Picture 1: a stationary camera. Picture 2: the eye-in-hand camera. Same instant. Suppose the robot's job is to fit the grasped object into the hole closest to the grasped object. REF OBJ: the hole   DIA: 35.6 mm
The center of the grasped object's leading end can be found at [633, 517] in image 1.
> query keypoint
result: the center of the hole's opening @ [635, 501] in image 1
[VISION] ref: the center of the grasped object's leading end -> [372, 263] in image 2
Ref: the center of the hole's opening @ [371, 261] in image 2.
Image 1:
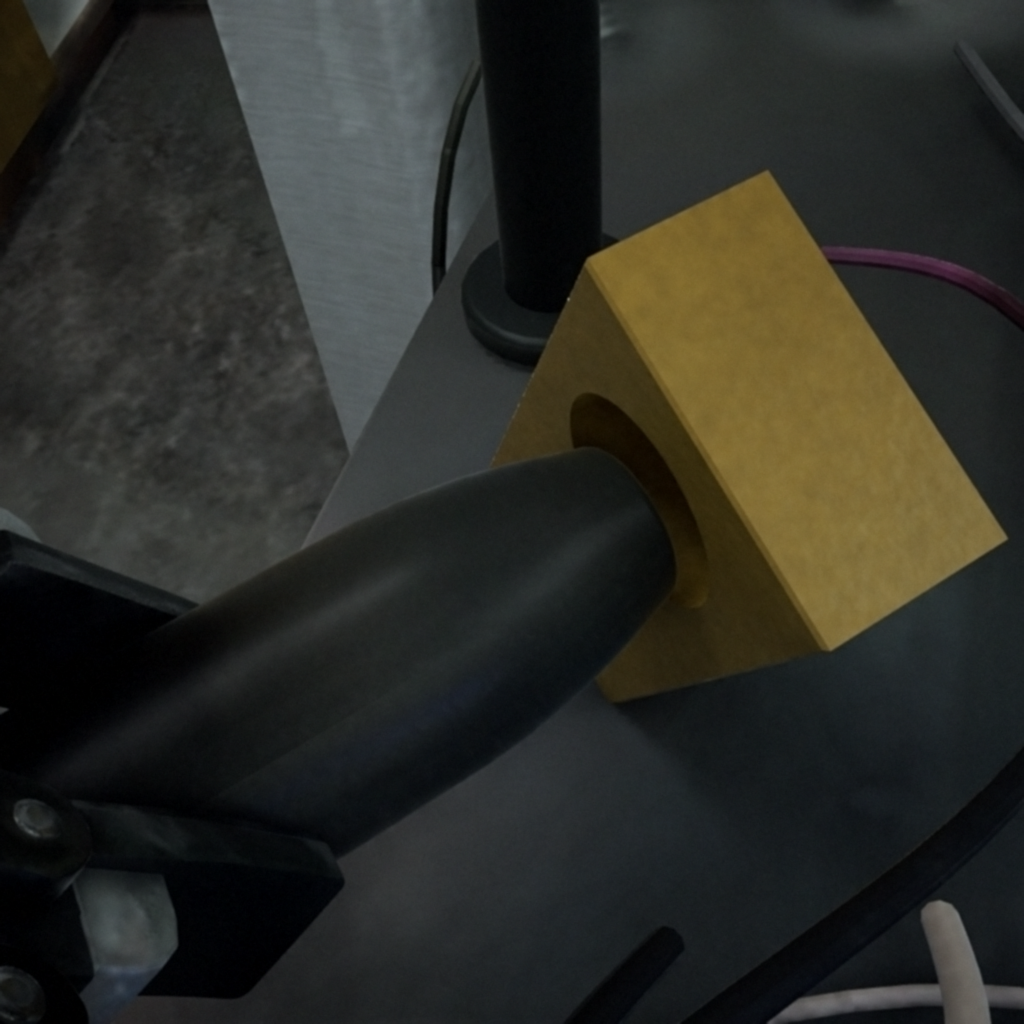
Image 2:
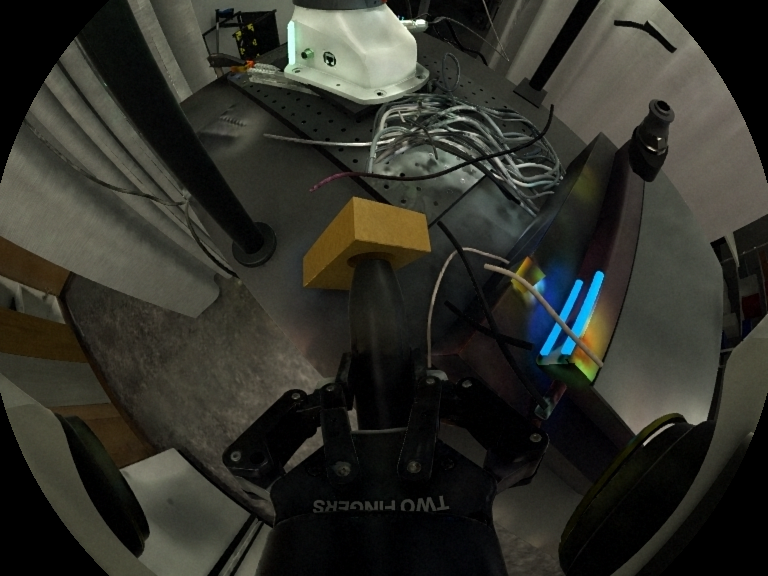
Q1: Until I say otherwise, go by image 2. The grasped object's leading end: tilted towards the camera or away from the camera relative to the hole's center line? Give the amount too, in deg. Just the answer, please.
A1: 1° towards
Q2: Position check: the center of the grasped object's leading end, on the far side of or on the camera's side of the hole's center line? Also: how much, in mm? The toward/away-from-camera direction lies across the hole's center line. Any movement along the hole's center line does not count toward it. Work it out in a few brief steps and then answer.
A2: Image 2: leading end at [372, 263], hole at [371, 261]
Image 1: leading end at [633, 517], hole at [635, 501]
Let g be the gap along the axis, d the offset away from image 2's camera, and s the offset to the right in image 2
s ≈ 0.4 mm
In image 2 it looks 1.6 mm out along the axis: 0.94 g + 0.33 d = 1.6
In image 1 it looks 1.8 mm across the axis (down is positive): 0.58 d + 0.82 s = 1.8
Solving: g = 0.8 mm, d = 2.5 mm
Answer: 2.5 mm to the far side
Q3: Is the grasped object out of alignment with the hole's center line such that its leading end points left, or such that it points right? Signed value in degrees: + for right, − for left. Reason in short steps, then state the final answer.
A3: Leading end at [372, 263]
50 mm back along its center line: [379, 335]
If it were straight, that would be at [378, 335]
The difference has a component of 0.9 px right
At about 1.51 px/mm, that's 0.9 / 1.51 = 0.6 mm
Its rear end leans asin(0.6 / 50) = 1° that way, so its leading end points left
Answer: -1
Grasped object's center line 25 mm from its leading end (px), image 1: [490, 601]
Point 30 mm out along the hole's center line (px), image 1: [459, 600]
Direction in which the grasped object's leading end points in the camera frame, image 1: [0.84, -0.48, 0.24]
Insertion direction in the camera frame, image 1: [0.85, -0.46, 0.24]
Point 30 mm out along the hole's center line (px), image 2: [375, 303]
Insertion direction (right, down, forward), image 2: [-0.08, -0.97, 0.24]
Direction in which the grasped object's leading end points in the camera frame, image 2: [-0.09, -0.97, 0.22]
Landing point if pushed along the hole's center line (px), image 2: [372, 262]
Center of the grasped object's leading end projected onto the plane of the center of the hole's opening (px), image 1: [637, 514]
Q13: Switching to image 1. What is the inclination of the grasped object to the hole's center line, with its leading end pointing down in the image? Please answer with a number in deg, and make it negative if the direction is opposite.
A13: -1
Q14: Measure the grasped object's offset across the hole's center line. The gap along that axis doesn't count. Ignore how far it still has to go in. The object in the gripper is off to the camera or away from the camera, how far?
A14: Away from the camera, 1.8 mm.
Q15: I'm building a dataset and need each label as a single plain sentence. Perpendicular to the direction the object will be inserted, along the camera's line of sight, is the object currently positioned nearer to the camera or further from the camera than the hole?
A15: It is positioned further from the camera.
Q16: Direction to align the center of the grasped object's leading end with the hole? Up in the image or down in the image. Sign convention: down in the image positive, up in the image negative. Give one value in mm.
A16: -1.8
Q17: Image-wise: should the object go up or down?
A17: Up
